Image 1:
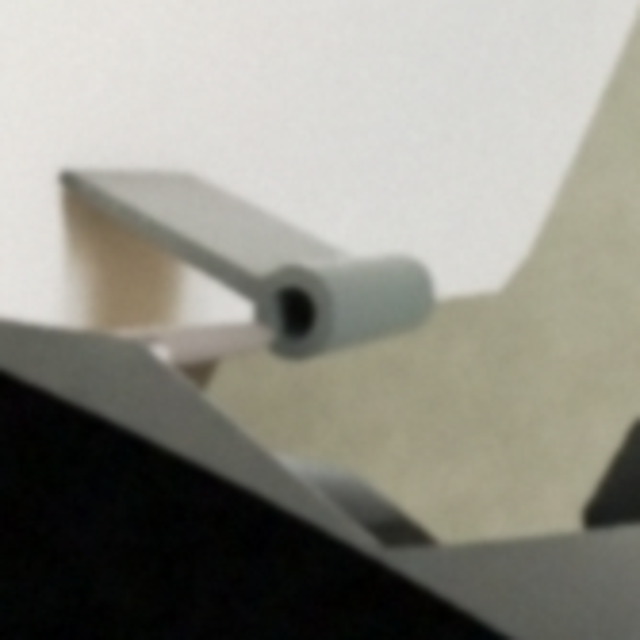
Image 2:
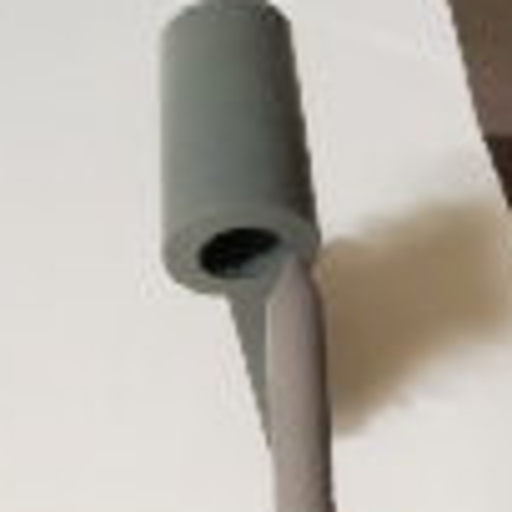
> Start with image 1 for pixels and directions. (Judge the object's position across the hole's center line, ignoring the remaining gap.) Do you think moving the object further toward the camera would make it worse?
No
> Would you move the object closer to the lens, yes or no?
Yes
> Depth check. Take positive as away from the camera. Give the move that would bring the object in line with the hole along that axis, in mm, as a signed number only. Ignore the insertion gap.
-5.1
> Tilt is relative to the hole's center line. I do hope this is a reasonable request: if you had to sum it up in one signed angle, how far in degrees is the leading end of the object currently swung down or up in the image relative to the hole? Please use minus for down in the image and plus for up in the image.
-3°
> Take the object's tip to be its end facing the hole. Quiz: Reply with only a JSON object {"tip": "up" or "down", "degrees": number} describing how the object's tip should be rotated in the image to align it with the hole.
{"tip": "up", "degrees": 3}
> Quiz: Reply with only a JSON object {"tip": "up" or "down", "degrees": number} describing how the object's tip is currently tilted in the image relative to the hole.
{"tip": "down", "degrees": 3}
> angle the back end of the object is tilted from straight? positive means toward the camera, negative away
+2°
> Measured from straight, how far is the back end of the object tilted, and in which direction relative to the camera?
2°, toward the camera
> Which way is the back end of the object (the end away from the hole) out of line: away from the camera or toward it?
Toward it
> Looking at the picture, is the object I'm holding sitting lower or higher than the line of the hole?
lower
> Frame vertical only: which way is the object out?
Toward the bottom
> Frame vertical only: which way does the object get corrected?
Toward the top
